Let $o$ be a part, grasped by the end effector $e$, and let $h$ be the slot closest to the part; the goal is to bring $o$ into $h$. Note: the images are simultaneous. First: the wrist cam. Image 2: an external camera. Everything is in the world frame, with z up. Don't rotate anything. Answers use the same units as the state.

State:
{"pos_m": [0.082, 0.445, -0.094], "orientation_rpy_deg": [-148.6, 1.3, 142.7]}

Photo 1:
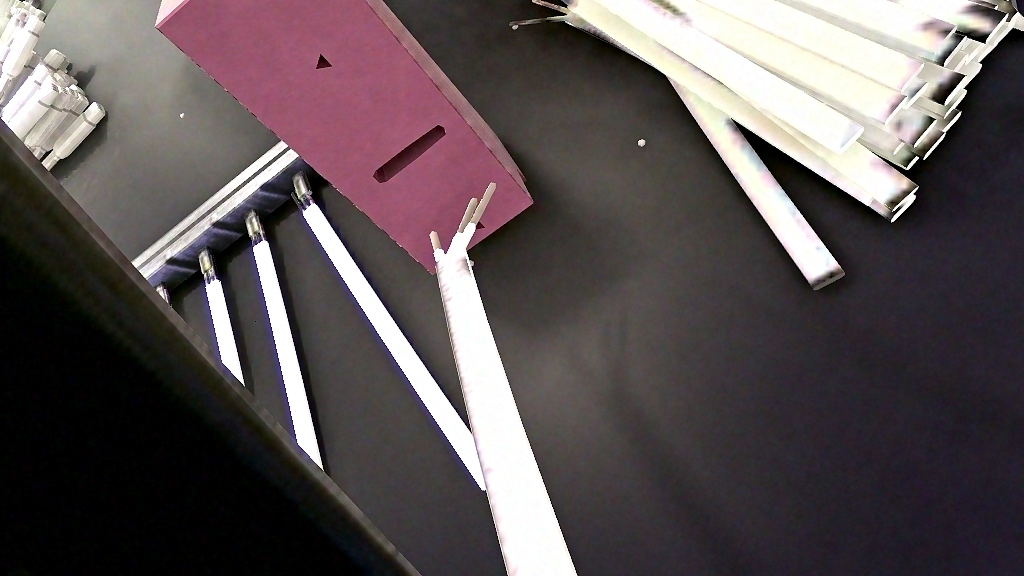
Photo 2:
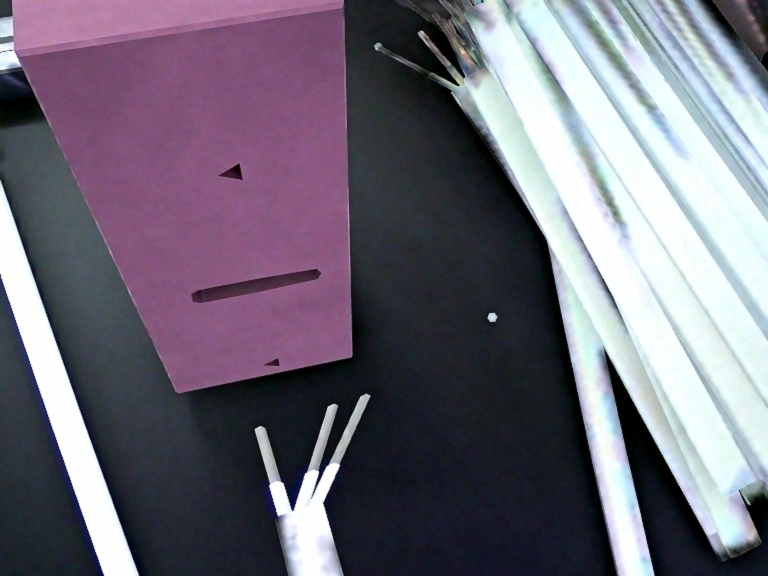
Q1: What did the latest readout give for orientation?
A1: [-148.6, 1.3, 142.7]
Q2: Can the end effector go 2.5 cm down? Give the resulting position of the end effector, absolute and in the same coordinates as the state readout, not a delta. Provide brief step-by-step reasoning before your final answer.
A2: Now at [0.082, 0.445, -0.094]
Move by [0.000, 0.000, -0.025]
x: 0.082 + 0.000 = 0.082
y: 0.445 + 0.000 = 0.445
z: -0.094 - 0.025 = -0.119
=> [0.082, 0.445, -0.119]
